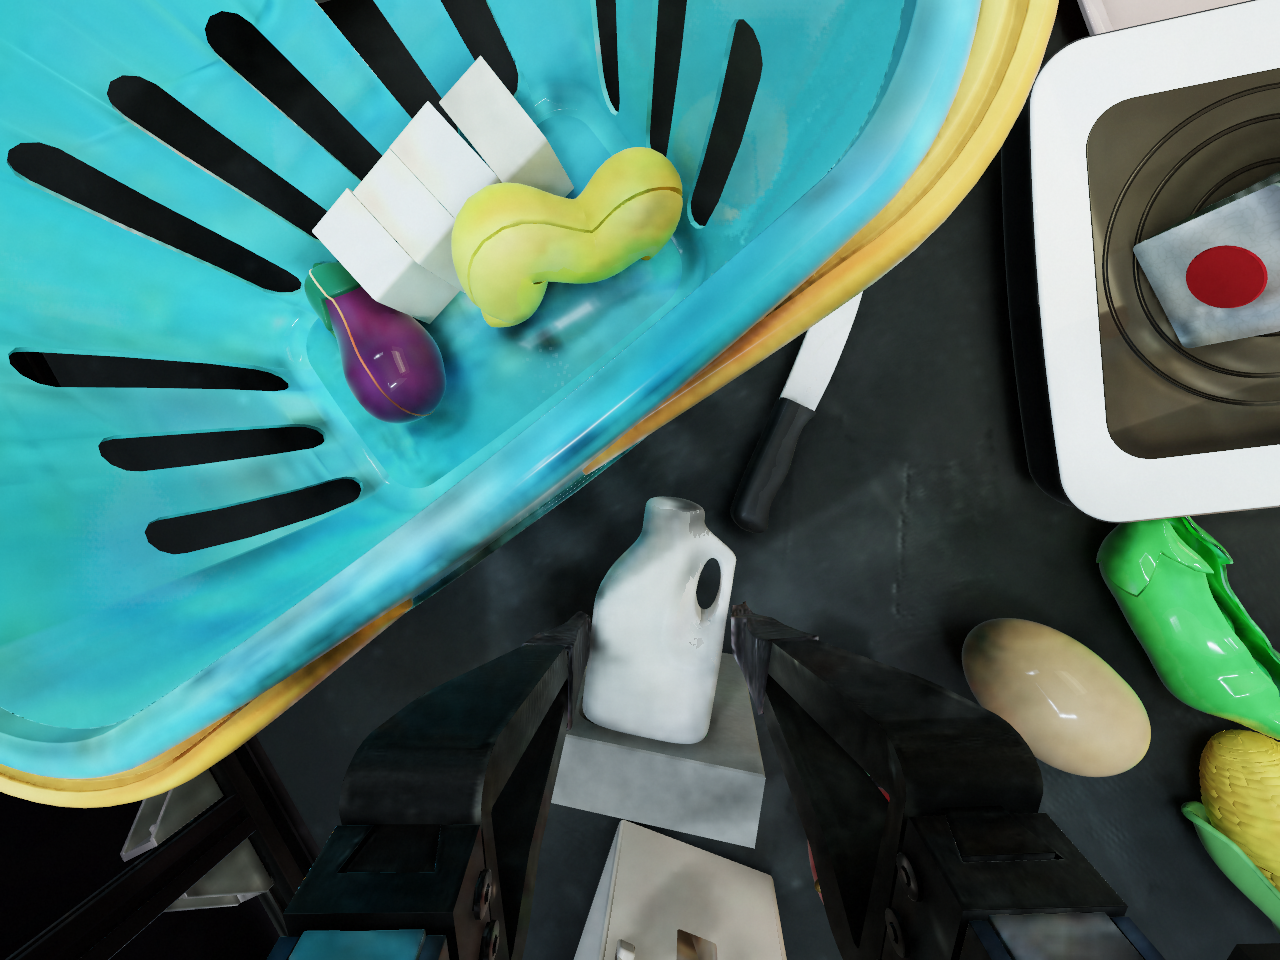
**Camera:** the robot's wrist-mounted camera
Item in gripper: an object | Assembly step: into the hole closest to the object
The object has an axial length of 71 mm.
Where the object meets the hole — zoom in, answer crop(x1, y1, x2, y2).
crop(410, 400, 840, 830)
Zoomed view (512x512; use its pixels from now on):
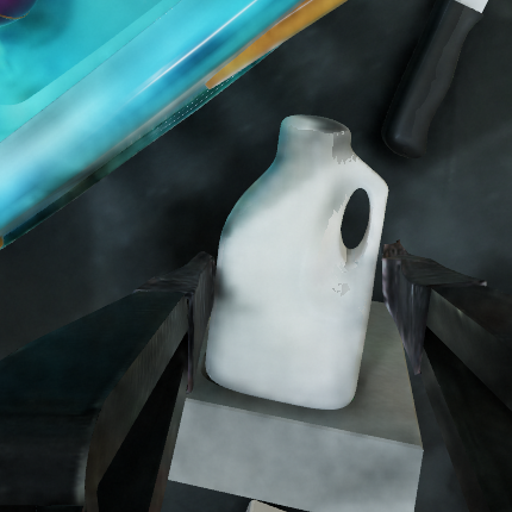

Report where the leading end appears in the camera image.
(281, 367)

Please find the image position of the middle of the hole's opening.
(279, 364)

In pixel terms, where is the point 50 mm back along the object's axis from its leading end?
(305, 200)

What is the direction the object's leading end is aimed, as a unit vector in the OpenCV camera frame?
[-0.13, 0.98, 0.18]

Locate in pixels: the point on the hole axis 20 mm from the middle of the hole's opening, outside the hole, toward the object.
(288, 297)

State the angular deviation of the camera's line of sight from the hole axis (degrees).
58.9°

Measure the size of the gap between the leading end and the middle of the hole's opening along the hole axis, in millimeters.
1 mm

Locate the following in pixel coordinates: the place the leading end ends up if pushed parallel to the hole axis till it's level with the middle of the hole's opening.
(280, 371)

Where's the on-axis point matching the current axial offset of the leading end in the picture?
(280, 360)

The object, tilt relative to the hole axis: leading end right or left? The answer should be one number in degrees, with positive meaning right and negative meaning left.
-0.8

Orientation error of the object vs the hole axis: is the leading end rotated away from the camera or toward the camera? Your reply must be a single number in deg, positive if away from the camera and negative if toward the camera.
+4.9

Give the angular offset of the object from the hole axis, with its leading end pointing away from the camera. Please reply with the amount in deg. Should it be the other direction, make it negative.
+4.9

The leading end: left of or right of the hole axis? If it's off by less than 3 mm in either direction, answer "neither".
neither

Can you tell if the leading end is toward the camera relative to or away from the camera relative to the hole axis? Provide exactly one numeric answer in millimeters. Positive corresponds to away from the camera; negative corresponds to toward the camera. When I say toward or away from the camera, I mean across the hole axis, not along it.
-4

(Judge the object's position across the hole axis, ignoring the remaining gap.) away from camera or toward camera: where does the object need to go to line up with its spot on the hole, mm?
away from camera, 4 mm

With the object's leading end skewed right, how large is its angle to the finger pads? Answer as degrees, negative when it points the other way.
-7.5

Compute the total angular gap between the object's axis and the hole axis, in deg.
5.0°
